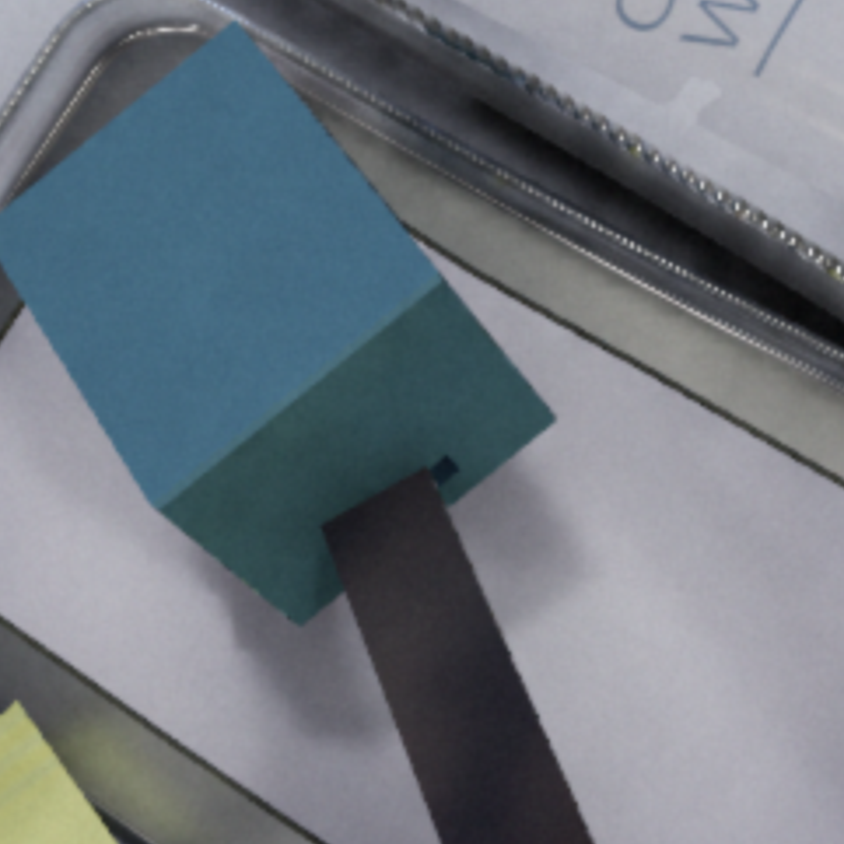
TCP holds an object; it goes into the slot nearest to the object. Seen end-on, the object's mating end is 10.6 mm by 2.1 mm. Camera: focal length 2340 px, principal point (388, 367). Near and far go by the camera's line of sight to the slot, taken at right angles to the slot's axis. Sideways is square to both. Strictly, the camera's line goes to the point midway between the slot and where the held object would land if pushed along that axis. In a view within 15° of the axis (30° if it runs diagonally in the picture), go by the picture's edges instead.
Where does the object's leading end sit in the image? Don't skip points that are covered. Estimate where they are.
(375, 499)
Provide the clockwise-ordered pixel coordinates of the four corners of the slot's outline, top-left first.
(342, 538), (446, 454), (460, 469), (357, 552)
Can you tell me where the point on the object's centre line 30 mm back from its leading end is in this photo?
(498, 788)
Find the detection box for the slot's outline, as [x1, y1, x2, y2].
[342, 454, 460, 552]
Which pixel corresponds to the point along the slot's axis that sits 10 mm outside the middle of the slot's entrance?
(459, 583)
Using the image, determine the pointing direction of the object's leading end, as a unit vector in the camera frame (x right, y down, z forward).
[-0.32, -0.71, 0.62]
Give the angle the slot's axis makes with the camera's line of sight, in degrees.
55°
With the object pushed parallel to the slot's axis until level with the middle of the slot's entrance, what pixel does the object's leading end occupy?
(373, 496)
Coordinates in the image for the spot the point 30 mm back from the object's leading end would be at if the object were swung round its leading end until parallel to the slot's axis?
(558, 756)
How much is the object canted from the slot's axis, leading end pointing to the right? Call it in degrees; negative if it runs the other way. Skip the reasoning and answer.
10
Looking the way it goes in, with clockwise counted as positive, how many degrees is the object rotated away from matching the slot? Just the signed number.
+7
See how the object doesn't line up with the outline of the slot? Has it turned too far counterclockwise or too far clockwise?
clockwise
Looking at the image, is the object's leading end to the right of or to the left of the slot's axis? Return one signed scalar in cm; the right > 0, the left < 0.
-0.16
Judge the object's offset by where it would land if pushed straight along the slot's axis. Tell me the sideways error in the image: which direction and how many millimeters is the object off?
Left, 1.6 mm
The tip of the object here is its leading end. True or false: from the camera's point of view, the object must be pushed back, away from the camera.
True
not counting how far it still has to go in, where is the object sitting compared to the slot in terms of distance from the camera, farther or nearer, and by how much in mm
nearer, 3.4 mm
